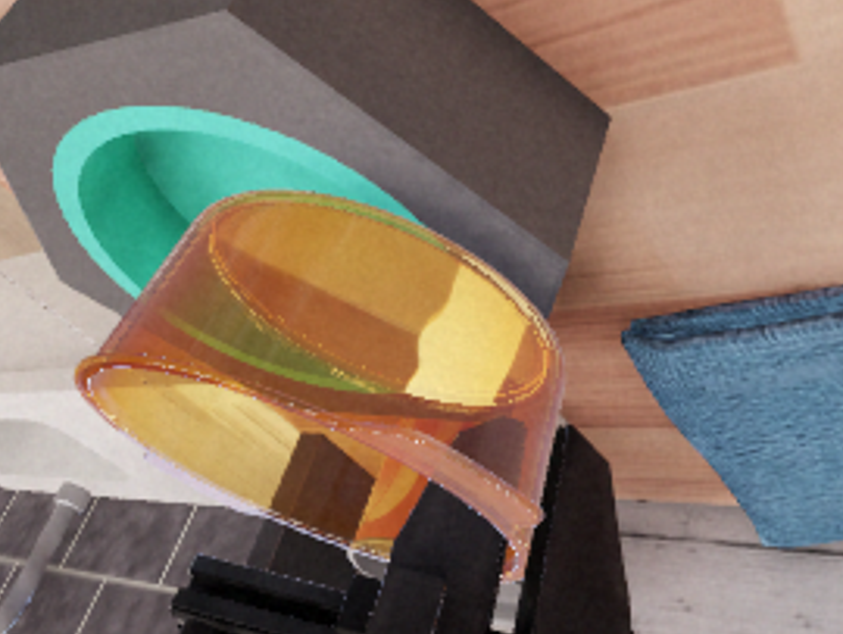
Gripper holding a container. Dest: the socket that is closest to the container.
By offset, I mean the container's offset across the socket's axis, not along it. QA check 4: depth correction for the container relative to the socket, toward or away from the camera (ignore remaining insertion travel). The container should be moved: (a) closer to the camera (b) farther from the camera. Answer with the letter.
b

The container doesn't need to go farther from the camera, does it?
Yes, it does.

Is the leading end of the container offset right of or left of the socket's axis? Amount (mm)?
24.3 mm right

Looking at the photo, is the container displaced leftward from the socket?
No

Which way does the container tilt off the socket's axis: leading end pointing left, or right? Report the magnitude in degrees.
1.5° right

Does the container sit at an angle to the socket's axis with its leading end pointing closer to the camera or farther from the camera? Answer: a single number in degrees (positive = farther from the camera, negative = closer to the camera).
-5.2

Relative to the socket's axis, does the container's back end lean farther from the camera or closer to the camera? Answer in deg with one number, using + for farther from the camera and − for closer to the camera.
+5.2

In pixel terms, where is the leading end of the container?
(380, 308)

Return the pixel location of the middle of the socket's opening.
(264, 275)

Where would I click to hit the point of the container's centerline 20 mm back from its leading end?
(341, 395)

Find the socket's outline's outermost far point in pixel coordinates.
(240, 352)

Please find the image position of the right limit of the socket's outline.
(441, 356)

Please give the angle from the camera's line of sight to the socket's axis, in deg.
61.0

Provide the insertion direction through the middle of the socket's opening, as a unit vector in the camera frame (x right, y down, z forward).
[0.31, -0.82, 0.48]

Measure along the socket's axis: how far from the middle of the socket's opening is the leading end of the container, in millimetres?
3.9 mm

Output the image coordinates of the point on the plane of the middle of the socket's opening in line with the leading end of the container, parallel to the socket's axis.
(386, 293)
